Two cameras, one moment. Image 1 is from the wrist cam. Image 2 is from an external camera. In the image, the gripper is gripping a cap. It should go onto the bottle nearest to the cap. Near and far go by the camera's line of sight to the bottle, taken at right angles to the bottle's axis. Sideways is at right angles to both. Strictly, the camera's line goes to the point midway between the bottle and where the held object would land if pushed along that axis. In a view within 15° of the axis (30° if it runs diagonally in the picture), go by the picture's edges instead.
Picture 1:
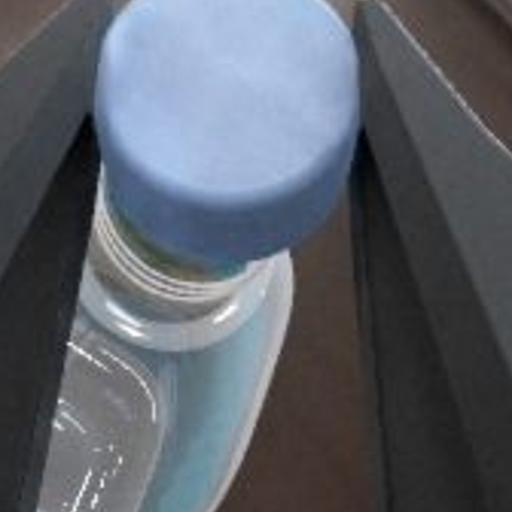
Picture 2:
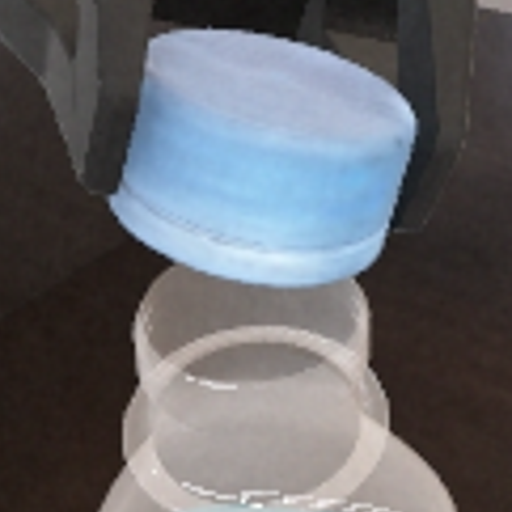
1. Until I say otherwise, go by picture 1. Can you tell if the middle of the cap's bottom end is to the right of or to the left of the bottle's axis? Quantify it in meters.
0.000 m

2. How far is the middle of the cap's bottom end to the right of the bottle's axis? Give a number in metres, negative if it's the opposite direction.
0.000

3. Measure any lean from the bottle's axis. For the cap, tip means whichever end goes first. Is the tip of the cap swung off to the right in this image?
Yes.

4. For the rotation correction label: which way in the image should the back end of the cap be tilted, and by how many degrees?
Right, 13°

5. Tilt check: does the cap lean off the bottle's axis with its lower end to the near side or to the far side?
far side

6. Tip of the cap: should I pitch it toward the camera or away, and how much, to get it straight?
Toward, 9°

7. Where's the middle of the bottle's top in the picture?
(199, 176)

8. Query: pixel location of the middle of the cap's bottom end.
(227, 134)

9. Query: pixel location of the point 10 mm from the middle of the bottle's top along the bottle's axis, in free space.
(219, 141)

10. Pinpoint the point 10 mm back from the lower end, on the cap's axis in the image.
(227, 95)

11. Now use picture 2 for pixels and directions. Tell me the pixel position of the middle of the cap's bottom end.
(246, 208)

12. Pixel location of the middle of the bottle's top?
(252, 308)

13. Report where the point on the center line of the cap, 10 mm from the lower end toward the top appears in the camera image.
(267, 126)

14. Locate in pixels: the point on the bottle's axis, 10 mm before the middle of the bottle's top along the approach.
(249, 236)

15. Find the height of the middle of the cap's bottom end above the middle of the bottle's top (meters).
0.013

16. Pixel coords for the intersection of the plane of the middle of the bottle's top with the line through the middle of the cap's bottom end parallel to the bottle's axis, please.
(251, 305)

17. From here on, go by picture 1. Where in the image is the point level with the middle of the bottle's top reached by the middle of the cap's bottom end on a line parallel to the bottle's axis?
(199, 181)
